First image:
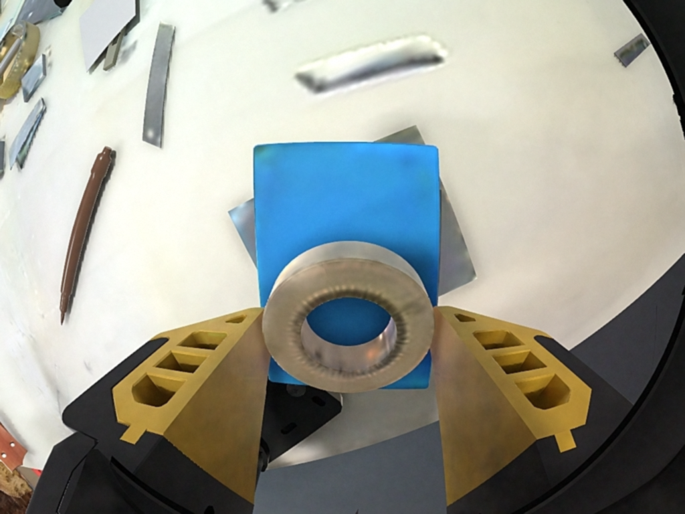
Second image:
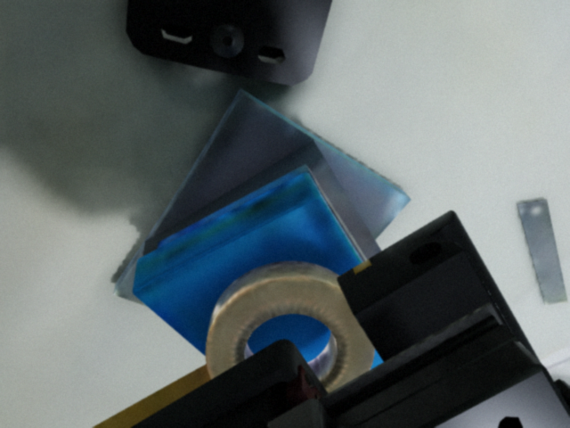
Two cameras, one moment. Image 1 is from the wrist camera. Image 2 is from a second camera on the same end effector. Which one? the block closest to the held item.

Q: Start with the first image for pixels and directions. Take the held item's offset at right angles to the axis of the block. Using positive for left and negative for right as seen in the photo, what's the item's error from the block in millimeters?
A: +1.2 mm

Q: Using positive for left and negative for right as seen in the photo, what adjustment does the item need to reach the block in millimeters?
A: -1.2 mm

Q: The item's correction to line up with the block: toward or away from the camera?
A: Toward

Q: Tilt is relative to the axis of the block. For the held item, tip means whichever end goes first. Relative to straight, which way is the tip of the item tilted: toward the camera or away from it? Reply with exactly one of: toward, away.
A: toward
